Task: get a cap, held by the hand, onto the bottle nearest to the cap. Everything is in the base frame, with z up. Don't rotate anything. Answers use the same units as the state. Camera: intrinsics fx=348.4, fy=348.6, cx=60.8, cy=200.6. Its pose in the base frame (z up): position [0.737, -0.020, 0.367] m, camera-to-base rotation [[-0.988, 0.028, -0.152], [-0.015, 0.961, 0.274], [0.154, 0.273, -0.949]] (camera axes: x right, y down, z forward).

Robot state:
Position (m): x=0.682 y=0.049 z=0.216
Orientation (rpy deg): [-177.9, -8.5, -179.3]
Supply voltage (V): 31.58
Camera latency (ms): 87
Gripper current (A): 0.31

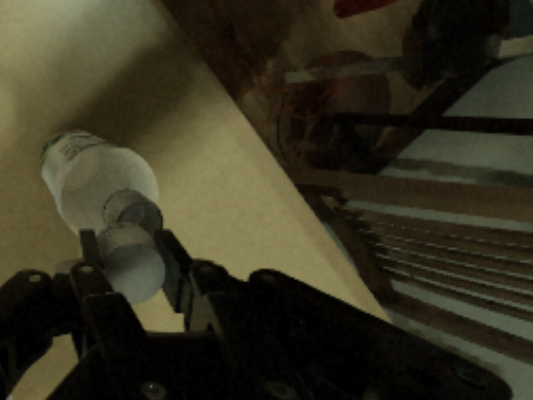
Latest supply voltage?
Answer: 31.58 V
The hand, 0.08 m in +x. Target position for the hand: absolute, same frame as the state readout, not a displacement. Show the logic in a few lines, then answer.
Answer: Now at x=0.682 y=0.049 z=0.216
Move by x=0.080 y=0.000 z=0.000
x: 0.682 + 0.080 = 0.762
y: 0.049 + 0.000 = 0.049
z: 0.216 + 0.000 = 0.216
Answer: x=0.762 y=0.049 z=0.216
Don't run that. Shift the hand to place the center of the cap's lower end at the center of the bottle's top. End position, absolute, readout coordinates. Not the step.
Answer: x=0.672 y=0.036 z=0.211
